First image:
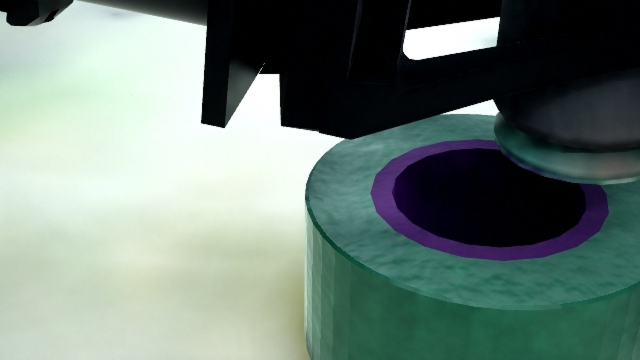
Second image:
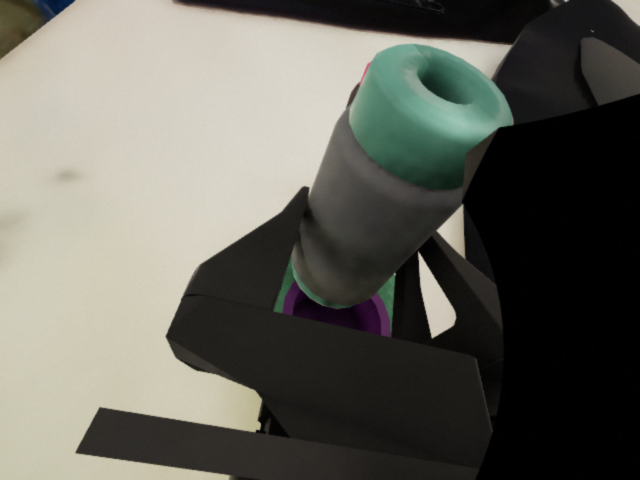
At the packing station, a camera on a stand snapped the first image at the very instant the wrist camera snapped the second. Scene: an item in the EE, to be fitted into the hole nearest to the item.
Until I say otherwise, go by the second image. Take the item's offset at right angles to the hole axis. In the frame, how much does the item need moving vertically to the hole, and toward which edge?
25.0 mm, toward the bottom edge
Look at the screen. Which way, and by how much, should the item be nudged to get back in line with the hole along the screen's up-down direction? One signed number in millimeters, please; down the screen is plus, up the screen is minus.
+25.0 mm
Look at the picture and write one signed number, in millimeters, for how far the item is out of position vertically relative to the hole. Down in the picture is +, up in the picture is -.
-25.0 mm
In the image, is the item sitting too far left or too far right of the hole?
Left
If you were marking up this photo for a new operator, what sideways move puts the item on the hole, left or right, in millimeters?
Right, 6.2 mm
